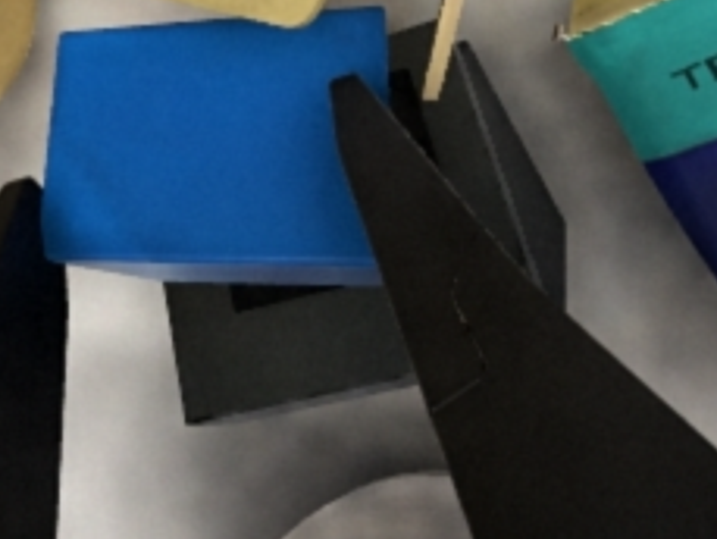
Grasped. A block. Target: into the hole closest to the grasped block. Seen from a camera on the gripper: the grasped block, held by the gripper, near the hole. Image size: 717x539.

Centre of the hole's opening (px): (322, 188)
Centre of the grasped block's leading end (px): (267, 174)
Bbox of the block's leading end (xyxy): [156, 68, 386, 287]
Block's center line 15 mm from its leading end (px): (238, 155)
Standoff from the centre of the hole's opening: 24.3 mm
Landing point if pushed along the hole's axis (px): (310, 202)
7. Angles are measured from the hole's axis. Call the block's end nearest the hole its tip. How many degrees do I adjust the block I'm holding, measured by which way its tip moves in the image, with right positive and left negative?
2°
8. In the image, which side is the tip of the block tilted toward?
Left
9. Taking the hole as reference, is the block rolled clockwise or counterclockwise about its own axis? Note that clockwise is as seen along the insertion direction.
Clockwise
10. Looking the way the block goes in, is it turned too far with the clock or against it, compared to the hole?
With it
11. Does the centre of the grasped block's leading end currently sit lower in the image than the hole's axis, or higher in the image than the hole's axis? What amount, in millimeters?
Lower, 2.3 mm
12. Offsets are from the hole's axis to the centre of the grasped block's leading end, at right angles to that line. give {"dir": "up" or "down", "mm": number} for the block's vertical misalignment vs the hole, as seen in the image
{"dir": "down", "mm": 2.3}
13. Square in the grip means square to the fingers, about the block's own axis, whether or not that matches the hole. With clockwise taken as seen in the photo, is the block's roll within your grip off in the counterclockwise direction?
No
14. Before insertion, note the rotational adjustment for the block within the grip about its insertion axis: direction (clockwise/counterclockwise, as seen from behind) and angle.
Counterclockwise, 15°
